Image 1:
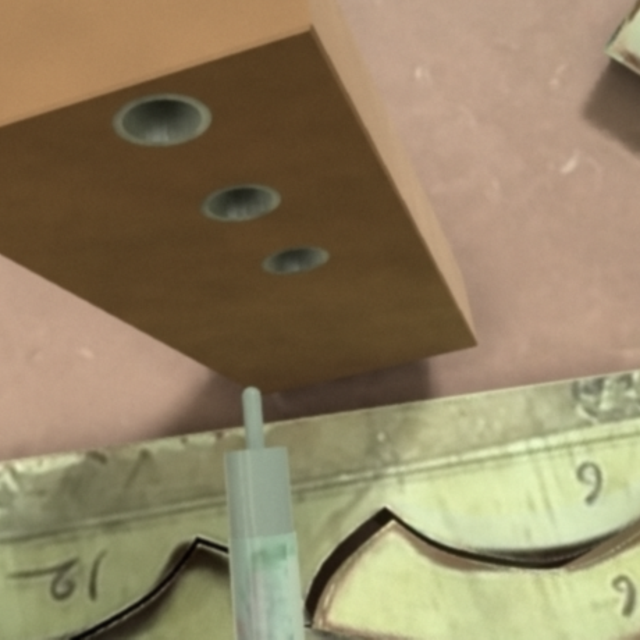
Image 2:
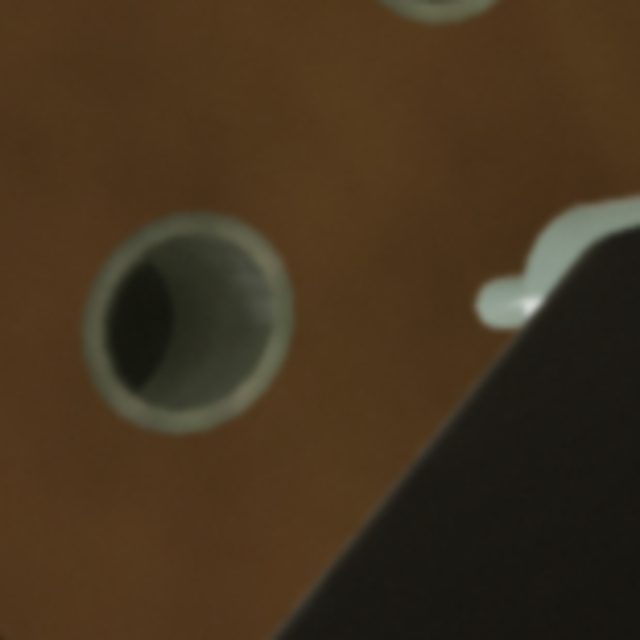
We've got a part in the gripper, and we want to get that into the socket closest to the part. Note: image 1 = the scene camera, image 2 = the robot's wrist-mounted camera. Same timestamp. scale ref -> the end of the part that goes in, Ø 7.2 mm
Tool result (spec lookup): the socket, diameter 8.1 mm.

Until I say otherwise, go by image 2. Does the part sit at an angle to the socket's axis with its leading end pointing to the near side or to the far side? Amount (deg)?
9° to the near side
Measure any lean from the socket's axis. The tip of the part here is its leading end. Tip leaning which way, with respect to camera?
Toward the camera.
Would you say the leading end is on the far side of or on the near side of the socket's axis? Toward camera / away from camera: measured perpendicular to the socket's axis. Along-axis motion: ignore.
Far side
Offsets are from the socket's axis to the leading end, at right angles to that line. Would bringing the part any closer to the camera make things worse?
No
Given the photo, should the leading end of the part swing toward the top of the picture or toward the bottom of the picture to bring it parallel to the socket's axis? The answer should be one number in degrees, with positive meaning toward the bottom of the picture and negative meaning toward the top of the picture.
-3
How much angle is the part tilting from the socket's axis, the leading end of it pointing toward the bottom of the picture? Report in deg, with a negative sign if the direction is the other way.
3
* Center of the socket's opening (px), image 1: (240, 203)
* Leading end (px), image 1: (250, 387)
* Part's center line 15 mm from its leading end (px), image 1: (260, 521)
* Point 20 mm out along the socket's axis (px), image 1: (261, 357)
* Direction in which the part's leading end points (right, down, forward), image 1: [-0.09, -0.96, 0.25]
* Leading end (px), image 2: (486, 305)
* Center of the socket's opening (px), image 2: (189, 321)
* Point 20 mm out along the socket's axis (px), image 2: (397, 312)
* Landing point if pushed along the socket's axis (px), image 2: (246, 316)
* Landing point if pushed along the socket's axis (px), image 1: (228, 212)
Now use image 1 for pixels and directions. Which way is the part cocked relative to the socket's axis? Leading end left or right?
Right
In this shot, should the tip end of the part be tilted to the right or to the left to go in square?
It should be tilted to the left.
